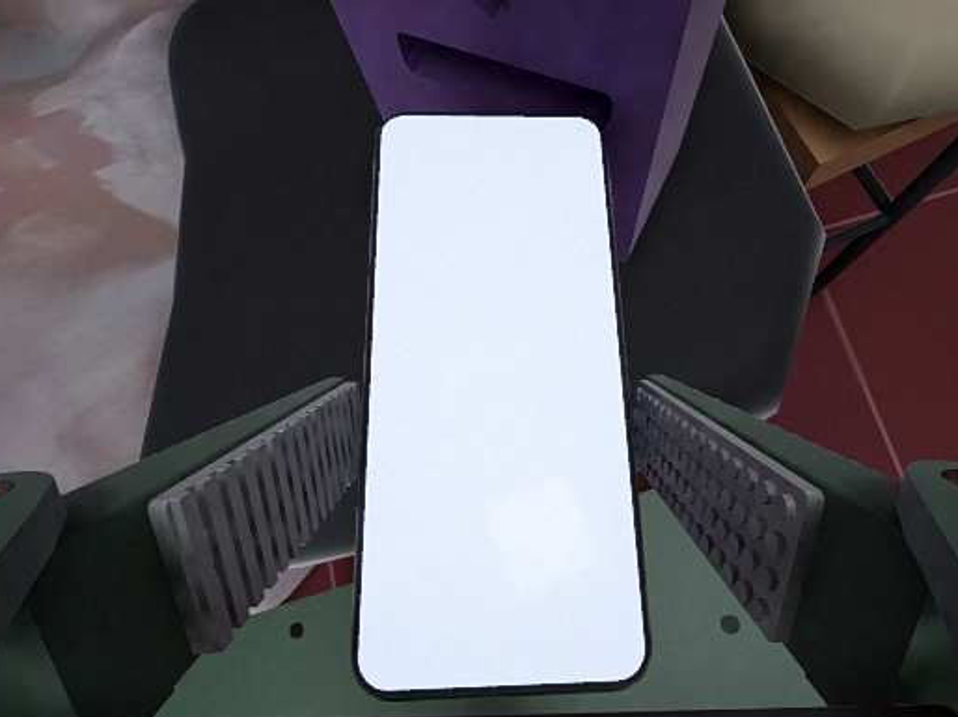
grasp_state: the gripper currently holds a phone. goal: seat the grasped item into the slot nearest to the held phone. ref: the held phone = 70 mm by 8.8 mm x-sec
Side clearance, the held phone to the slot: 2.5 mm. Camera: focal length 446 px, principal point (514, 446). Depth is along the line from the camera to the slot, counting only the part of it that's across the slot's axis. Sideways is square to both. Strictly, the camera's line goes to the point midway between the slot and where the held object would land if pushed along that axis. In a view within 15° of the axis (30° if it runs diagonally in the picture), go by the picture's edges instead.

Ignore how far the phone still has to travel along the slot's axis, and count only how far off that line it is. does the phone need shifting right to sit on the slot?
no
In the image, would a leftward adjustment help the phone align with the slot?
Yes
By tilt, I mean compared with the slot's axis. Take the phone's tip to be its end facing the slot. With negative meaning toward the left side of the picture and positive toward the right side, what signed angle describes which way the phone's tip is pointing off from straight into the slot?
-21°
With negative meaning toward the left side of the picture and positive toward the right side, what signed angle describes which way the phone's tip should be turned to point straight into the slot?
+21°
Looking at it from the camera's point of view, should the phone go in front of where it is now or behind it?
behind
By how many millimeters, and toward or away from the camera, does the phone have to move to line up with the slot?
3 mm away from the camera.
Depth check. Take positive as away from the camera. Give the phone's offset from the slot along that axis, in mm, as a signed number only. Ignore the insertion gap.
-3
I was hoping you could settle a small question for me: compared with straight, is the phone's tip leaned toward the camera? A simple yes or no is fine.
No
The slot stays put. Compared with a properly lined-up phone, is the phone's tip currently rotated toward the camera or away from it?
The tip is rotated 18° away from the camera.
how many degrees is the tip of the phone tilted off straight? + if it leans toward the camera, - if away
-18°
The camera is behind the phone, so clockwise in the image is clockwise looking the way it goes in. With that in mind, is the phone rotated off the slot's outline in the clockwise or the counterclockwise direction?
It's rotated off in the clockwise direction.
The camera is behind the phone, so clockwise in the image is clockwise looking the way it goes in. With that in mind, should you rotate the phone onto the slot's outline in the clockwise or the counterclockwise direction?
Rotate it in the counterclockwise direction.
